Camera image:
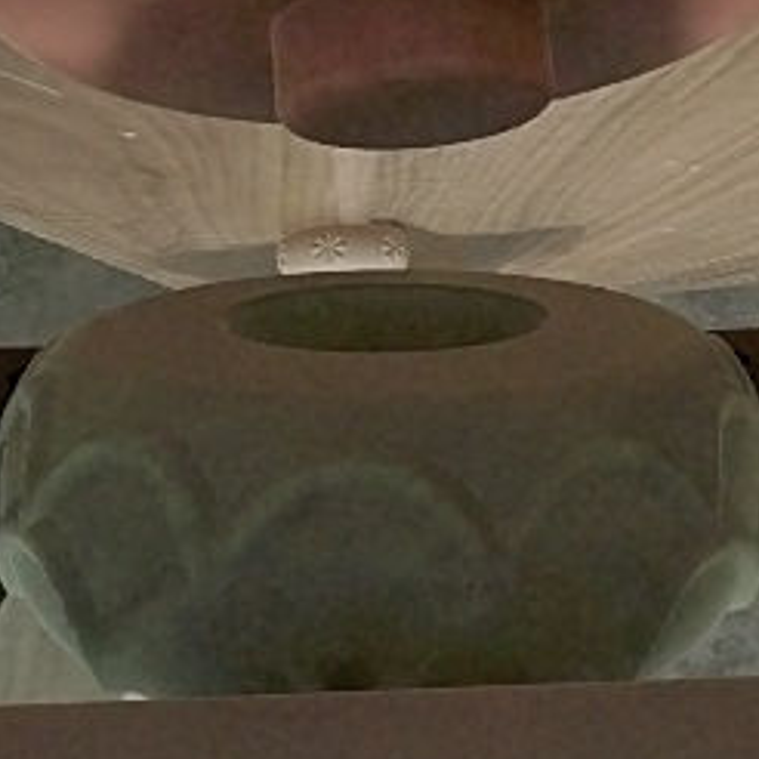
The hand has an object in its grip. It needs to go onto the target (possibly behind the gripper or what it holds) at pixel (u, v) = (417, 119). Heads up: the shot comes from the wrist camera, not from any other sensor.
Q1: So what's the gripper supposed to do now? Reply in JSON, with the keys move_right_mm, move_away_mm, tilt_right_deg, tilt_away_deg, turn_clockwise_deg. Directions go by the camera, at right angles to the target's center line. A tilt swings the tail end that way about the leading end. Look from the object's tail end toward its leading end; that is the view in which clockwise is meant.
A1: {"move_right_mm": 4.6, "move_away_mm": -14.2, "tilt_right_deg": 4, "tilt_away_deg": -13, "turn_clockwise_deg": 0}
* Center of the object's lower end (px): x=383, y=310
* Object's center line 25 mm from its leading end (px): x=385, y=616

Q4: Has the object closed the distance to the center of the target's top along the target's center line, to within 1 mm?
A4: No
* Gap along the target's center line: 14.8 mm
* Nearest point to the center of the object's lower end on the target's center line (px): x=433, y=297
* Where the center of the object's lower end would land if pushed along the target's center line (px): x=374, y=158
